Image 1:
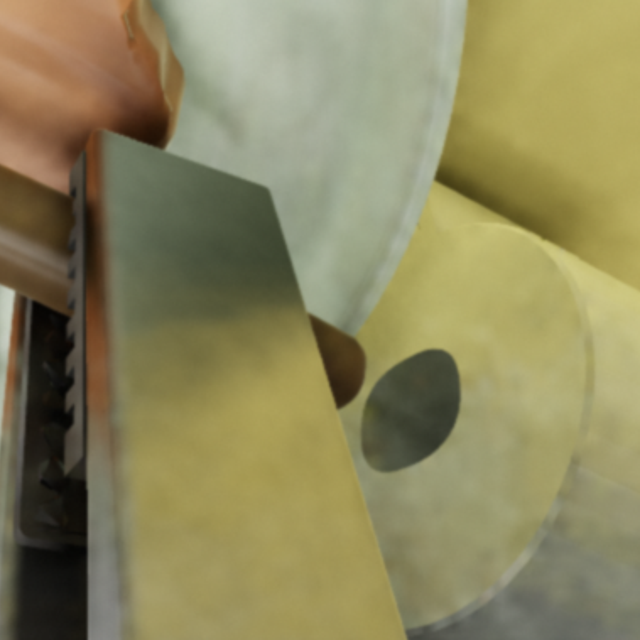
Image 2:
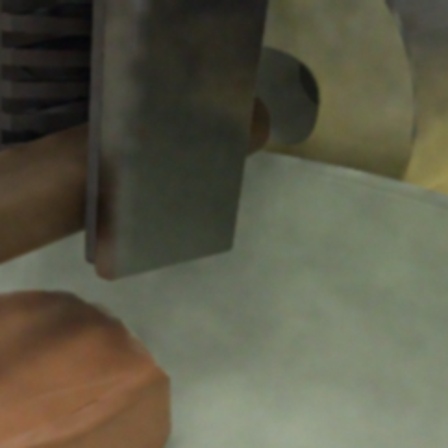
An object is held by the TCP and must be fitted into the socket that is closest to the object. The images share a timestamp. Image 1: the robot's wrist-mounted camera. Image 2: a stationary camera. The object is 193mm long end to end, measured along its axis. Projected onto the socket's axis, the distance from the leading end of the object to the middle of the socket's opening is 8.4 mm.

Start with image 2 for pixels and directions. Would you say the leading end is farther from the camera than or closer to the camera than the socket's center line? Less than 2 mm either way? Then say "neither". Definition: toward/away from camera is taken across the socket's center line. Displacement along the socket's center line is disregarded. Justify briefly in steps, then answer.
Image 2: leading end at (248, 114), socket at (273, 95)
Image 1: leading end at (345, 384), socket at (407, 410)
Let g be the gap along the axis, d the offset away from image 2's camera, and s the offset downward in image 2
s ≈ 1.6 mm
In image 2 it looks 4.6 mm out along the axis: 0.63 g + 0.77 d - 0.01 s = 4.6
In image 1 it looks 7.8 mm out along the axis: 0.82 g - 0.22 d + 0.54 s = 7.8
Solving: g = 8.3 mm, d = -0.8 mm
So: neither
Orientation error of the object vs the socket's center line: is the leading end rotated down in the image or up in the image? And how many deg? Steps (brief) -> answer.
Leading end at (248, 114)
30 mm back along its center line: (108, 165)
If it were straight, that would be at (109, 163)
The difference has a component of 1.8 px down in the image
At about 7.61 px/mm, that's 1.8 / 7.61 = 0.2 mm
Its rear end leans asin(0.2 / 30) = 0° that way
So: 0 degrees
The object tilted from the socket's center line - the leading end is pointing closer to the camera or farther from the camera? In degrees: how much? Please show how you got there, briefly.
If it were straight, the object would be seen about 41° from end-on
It's seen about 42° from end-on
Its rear end leans 42 - 41 = 1° farther from the camera, so its leading end points closer to the camera
So: 1 degree closer
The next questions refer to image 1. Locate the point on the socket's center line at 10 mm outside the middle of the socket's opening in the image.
(342, 381)
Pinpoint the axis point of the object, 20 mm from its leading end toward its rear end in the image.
(211, 323)
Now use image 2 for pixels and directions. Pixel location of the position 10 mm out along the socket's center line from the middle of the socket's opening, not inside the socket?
(235, 108)
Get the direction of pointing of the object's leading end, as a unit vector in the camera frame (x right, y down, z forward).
[0.62, -0.38, 0.69]
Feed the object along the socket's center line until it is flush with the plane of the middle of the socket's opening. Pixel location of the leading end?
(280, 103)
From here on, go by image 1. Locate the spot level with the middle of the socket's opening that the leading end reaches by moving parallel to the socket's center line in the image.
(398, 408)
